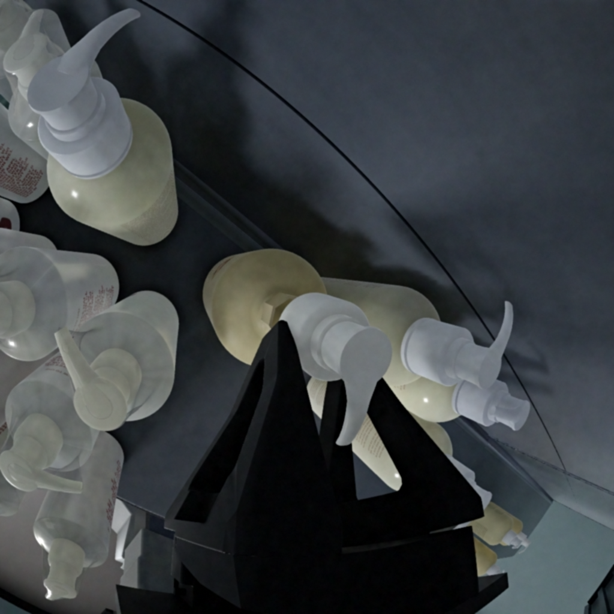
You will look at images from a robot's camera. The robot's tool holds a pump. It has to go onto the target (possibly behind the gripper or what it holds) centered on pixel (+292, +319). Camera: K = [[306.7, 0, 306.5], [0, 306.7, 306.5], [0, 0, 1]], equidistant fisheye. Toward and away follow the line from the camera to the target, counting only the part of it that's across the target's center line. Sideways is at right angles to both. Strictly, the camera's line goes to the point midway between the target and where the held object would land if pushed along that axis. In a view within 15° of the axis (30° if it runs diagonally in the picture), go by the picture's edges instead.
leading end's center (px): [313, 329]
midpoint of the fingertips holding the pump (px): [311, 340]
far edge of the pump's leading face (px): [341, 343]
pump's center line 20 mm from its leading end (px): [336, 341]
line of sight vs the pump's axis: 26.3°
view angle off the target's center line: 22.0°
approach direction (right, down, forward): [-0.38, -0.13, 0.92]
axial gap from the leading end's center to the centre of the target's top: 28.2 mm
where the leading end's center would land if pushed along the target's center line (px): [289, 318]
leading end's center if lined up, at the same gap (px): [316, 331]

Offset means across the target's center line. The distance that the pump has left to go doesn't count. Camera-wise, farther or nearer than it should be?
Nearer

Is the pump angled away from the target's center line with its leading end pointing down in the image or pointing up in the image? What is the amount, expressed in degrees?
0.9° up

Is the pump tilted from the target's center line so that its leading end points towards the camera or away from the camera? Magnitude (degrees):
0.0°
